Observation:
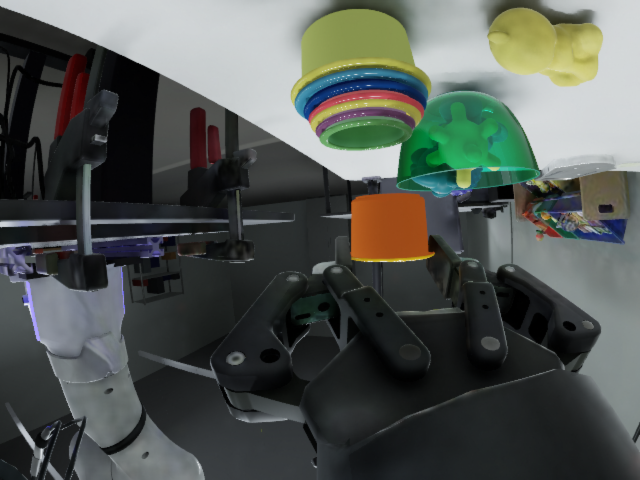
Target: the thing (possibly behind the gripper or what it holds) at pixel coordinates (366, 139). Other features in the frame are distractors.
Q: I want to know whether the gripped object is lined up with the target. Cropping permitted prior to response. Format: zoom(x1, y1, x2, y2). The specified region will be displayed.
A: zoom(260, 70, 480, 290)
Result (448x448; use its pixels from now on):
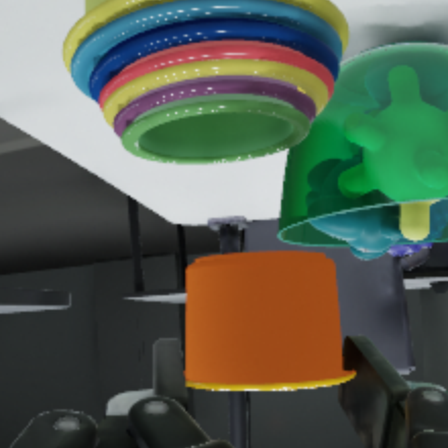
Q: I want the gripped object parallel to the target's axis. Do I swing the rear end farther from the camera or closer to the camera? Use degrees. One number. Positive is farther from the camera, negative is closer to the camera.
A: -1
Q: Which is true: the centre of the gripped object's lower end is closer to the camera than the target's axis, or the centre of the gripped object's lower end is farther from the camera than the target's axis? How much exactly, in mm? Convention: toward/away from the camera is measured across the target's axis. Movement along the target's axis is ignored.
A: 0 mm
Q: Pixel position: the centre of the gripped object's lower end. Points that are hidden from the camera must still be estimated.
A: (260, 257)
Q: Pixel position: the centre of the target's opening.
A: (216, 140)
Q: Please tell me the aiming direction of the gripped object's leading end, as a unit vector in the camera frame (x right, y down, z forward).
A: [-0.04, -1.00, -0.06]
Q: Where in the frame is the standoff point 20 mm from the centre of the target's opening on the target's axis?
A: (223, 207)
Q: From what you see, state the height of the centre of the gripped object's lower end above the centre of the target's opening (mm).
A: 35 mm
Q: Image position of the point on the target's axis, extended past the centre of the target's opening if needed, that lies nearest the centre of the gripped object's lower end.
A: (227, 259)
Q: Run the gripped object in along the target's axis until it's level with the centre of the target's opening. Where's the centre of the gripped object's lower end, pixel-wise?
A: (248, 137)
